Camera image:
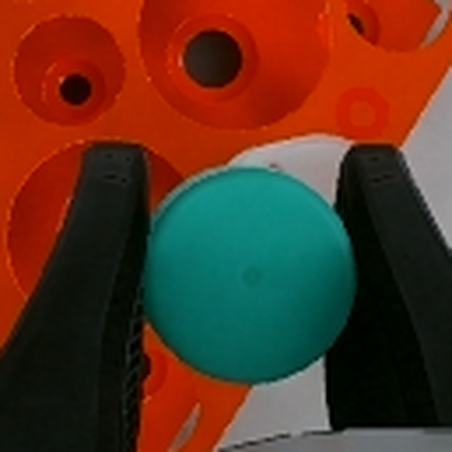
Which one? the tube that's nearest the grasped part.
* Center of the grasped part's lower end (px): (242, 270)
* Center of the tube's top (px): (321, 210)
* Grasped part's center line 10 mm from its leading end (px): (249, 276)
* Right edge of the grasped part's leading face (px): (348, 270)

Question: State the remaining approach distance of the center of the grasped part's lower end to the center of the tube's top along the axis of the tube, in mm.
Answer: Can't tell exactly from nearly end-on: about 8 to 26 mm. A side view would settle it.
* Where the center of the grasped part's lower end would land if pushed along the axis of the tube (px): (229, 261)

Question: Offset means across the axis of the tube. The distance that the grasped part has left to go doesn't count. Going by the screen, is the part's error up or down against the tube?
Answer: The error is down on the screen.

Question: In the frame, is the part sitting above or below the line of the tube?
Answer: Below

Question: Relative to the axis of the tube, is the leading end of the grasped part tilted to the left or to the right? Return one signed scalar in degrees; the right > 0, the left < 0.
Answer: +1

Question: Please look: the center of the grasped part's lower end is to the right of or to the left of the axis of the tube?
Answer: Left
